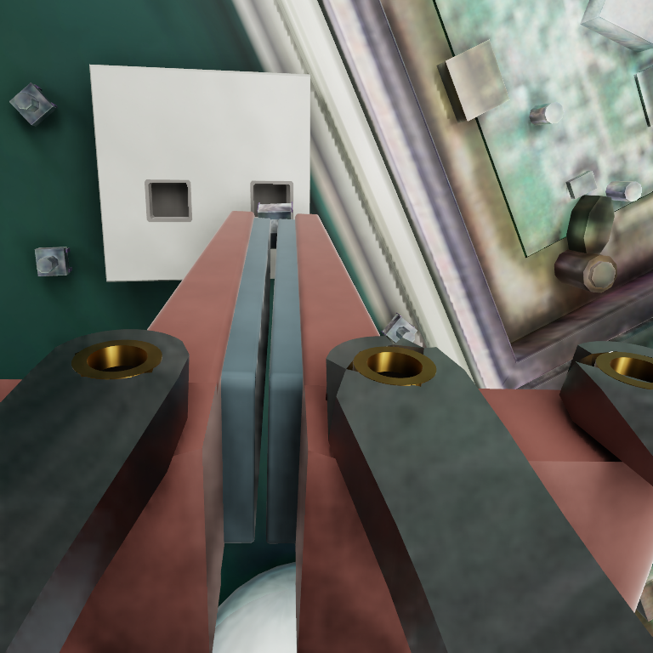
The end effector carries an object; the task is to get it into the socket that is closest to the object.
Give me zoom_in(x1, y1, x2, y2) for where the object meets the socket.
zoom_in(220, 170, 320, 270)
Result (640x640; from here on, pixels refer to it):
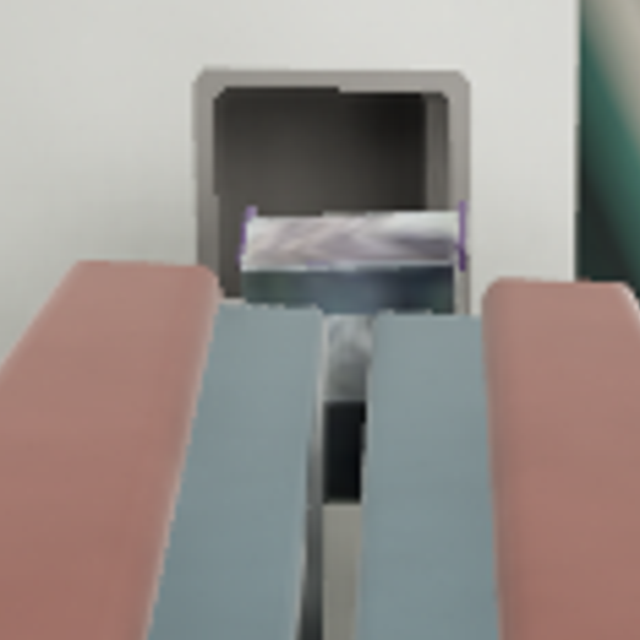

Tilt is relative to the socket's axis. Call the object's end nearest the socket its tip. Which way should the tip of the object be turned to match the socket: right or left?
Left

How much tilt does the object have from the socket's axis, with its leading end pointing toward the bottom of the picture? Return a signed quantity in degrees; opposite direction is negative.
-22

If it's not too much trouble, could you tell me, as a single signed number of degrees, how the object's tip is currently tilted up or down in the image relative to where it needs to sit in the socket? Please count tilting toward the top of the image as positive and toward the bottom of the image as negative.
+22°

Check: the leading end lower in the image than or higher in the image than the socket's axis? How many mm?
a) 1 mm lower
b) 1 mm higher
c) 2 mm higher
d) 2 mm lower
d

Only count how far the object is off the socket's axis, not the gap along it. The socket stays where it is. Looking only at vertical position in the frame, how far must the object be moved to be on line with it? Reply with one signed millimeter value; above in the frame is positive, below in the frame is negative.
+2 mm

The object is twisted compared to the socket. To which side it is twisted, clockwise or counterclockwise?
Counterclockwise

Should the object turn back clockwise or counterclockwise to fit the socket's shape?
clockwise
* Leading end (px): [363, 286]
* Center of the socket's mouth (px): [334, 201]
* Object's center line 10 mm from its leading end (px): [346, 443]
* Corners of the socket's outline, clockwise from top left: [214, 88], [450, 90], [451, 311], [218, 311]
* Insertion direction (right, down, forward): [-0.19, -0.24, 0.95]

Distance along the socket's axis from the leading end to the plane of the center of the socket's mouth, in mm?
Hard to tell from nearly end-on: roughly 0 to 9 mm. A side view would help.
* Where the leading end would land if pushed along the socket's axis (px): [336, 272]
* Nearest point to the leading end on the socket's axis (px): [360, 210]
